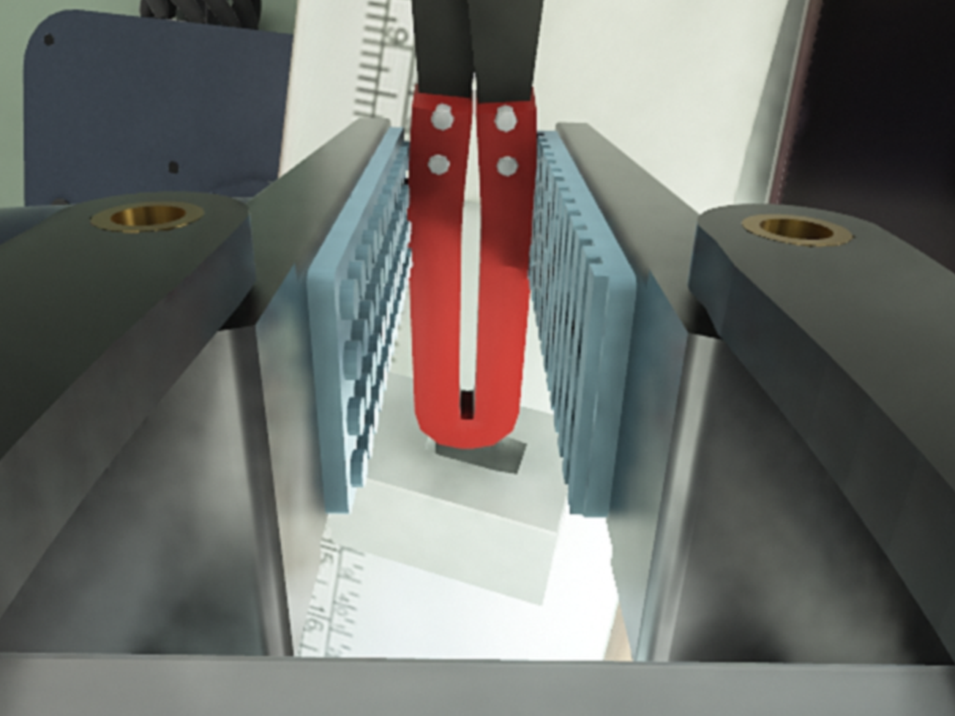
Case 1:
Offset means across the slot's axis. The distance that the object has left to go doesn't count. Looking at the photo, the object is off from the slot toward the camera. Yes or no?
Yes

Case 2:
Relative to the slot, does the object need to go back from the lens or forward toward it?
Back from the lens, 3.7 mm.

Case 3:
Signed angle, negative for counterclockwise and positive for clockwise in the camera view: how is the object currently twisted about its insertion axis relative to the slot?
-17°

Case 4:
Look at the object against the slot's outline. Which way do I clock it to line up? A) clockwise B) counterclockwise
A

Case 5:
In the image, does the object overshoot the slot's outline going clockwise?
No.

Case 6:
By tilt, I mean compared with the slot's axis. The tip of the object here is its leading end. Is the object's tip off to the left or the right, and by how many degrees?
The right, 2°

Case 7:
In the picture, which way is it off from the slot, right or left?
left

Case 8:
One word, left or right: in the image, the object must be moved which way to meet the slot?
right
